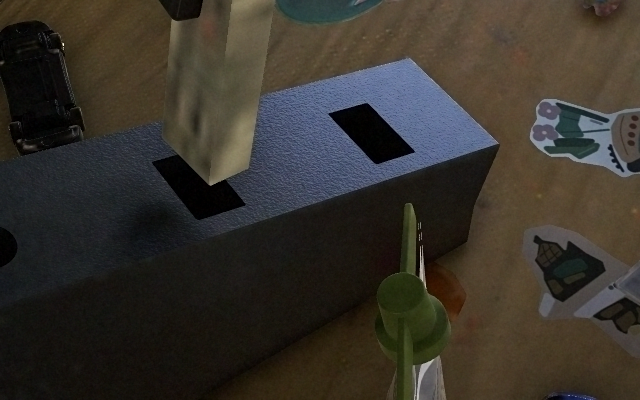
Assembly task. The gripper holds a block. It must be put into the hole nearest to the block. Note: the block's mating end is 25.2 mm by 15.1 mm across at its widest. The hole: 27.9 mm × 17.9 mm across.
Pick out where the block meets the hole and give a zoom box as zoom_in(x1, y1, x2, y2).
zoom_in(60, 0, 380, 320)
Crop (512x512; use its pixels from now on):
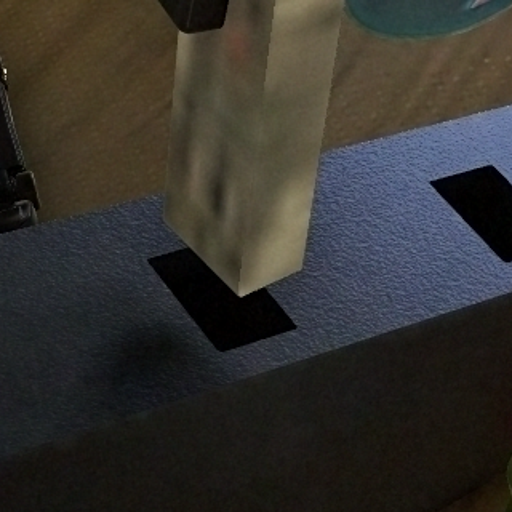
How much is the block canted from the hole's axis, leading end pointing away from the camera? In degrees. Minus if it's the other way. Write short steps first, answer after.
If it were straight, the block would be seen about 50° from end-on
It's seen about 47° from end-on
Its rear end leans 50 - 47 = 3° nearer to the camera, so its leading end points further from the camera
Answer: 3
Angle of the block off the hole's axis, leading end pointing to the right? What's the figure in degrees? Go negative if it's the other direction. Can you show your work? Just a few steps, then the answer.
Leading end at (232, 245)
50 mm back along its center line: (255, 29)
If it were straight, that would be at (279, 26)
The difference has a component of 22.6 px to the left
At about 5.91 px/mm, that's 22.6 / 5.91 = 3.8 mm
Its rear end leans asin(3.8 / 50) = 4° that way, so its leading end points to the right
Answer: 4
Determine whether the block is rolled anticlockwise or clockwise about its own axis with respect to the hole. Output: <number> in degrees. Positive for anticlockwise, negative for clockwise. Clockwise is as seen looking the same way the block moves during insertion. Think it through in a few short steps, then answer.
Across its leading end, its midline runs from (199, 259) to (264, 231)
Matched to the hole, that would run from (197, 257) to (266, 233)
So it's rolled about 5° anticlockwise
Answer: 5
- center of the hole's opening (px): (221, 293)
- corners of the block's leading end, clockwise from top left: (160, 220), (225, 193), (304, 270), (239, 299)
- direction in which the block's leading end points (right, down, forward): [-0.15, 0.70, 0.70]
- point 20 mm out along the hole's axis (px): (238, 214)
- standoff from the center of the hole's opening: 12.6 mm
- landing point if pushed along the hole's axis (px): (221, 293)
